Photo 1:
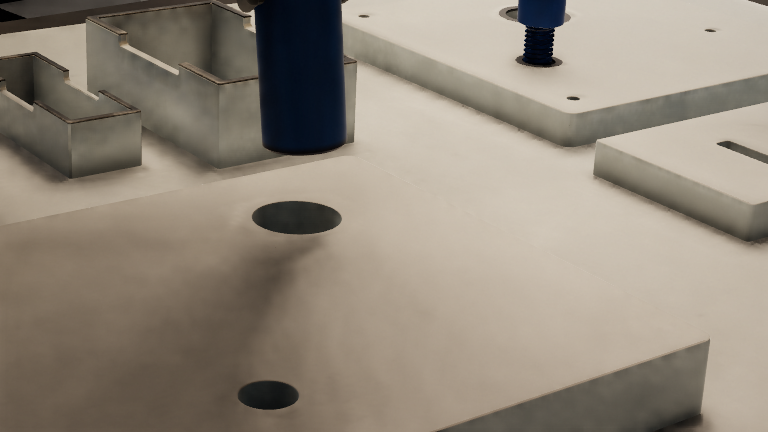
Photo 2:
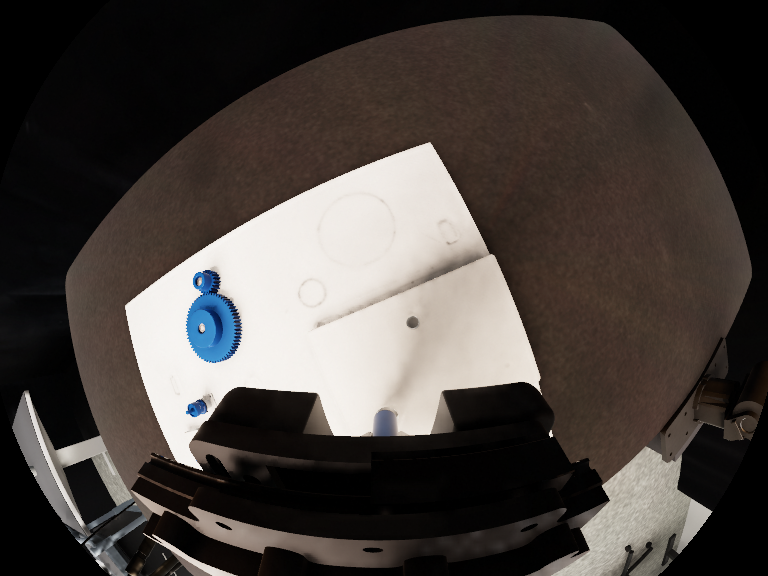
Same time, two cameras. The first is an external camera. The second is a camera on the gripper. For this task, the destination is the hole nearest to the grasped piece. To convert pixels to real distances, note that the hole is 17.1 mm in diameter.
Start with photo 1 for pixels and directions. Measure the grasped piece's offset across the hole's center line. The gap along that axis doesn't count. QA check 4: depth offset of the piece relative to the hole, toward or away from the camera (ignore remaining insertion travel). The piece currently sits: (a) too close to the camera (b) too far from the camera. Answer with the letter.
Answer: a

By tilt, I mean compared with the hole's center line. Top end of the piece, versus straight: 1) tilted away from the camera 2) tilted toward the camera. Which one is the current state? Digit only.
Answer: 1

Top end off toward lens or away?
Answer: away

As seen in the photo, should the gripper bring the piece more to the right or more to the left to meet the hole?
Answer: It should bring it more to the left.

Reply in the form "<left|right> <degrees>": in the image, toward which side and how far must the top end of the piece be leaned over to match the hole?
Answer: right 4.3
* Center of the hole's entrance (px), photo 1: [296, 216]
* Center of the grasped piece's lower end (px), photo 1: [304, 144]
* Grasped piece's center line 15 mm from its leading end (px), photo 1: [300, 65]
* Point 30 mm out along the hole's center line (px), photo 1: [300, 67]
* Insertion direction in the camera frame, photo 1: [-0.04, 0.93, 0.37]
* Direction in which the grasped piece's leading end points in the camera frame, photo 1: [0.03, 0.95, 0.32]
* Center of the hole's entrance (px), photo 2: [386, 417]
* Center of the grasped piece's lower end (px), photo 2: [385, 419]
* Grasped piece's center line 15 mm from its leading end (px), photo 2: [385, 430]
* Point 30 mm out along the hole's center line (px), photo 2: [384, 435]
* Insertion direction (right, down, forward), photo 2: [0.06, 0.09, 0.99]
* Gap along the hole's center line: 16.6 mm
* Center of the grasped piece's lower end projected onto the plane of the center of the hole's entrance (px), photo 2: [386, 411]
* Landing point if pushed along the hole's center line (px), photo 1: [302, 226]
